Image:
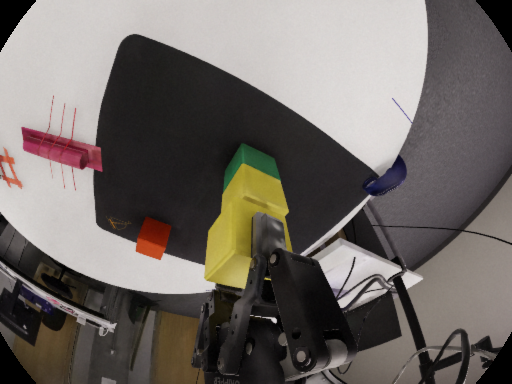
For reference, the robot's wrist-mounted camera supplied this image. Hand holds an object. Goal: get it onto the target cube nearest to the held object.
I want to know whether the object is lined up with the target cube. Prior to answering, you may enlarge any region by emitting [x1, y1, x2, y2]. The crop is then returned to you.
[170, 150, 320, 300]
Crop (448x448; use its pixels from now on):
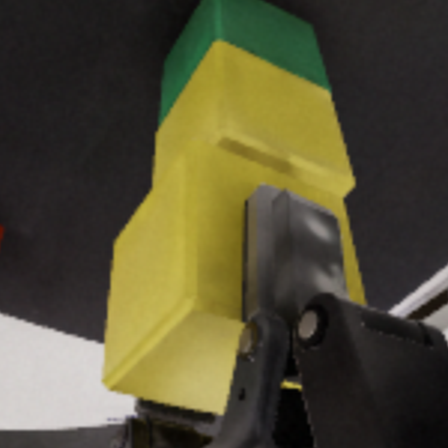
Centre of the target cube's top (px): (251, 210)
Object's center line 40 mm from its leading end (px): (232, 341)
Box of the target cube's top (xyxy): [149, 131, 357, 270]
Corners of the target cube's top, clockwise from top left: (221, 131), (357, 187), (274, 270), (149, 230)
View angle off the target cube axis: 48°
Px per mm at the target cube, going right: 3.2
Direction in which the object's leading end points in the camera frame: [-0.07, -0.65, 0.76]
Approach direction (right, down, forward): [-0.07, -0.65, 0.76]
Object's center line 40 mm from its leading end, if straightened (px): (232, 340)
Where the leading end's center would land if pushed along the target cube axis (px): (224, 188)

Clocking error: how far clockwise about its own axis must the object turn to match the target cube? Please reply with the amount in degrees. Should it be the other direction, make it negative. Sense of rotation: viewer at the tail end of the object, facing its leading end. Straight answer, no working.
-1

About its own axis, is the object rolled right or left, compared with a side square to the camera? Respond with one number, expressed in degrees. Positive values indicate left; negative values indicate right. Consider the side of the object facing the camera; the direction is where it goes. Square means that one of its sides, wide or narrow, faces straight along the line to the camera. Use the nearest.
-32

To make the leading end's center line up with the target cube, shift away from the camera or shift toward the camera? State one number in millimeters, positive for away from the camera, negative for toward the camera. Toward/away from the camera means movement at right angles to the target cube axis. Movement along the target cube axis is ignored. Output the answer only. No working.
+10.8

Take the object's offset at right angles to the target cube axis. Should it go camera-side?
No.

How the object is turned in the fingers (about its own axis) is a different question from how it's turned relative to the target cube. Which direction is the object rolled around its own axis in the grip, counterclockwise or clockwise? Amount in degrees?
0°

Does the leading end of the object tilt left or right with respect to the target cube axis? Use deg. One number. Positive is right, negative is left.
0
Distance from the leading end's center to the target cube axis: 13.3 mm
